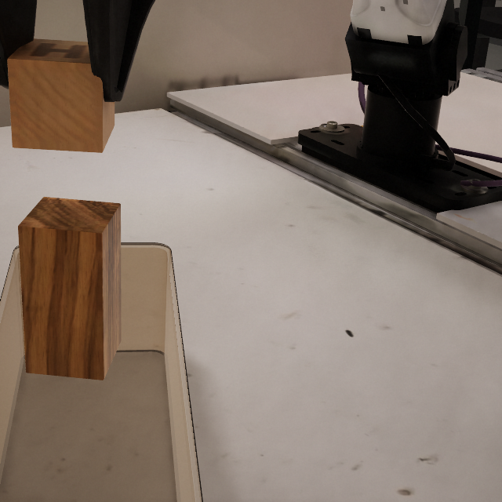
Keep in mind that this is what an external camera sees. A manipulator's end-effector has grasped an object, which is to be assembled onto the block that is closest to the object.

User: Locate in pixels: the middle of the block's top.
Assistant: (71, 213)

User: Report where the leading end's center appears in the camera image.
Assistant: (65, 136)

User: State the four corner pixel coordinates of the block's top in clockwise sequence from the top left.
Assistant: (43, 195), (121, 202), (102, 233), (16, 225)

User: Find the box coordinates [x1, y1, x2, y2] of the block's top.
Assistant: [16, 195, 121, 233]

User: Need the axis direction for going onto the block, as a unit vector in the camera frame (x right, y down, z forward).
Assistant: [-0.06, 0.91, 0.41]

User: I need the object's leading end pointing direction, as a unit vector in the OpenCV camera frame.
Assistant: [-0.06, 0.90, 0.43]

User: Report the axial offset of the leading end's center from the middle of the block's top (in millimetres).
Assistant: 27.9

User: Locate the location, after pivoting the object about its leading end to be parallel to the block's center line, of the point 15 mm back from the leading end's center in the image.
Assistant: (64, 93)

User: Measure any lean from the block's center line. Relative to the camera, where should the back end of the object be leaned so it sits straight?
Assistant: Away from the camera

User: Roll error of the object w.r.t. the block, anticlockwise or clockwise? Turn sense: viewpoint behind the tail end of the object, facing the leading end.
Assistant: anticlockwise

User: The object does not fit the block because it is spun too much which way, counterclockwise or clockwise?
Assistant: counterclockwise

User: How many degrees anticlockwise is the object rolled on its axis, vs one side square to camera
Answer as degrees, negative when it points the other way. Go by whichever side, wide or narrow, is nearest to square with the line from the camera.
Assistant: -10.9

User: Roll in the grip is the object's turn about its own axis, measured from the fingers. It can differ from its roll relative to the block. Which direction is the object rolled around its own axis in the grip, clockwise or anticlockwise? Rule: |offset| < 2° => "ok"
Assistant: anticlockwise

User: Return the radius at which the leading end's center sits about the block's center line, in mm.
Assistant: 1.6
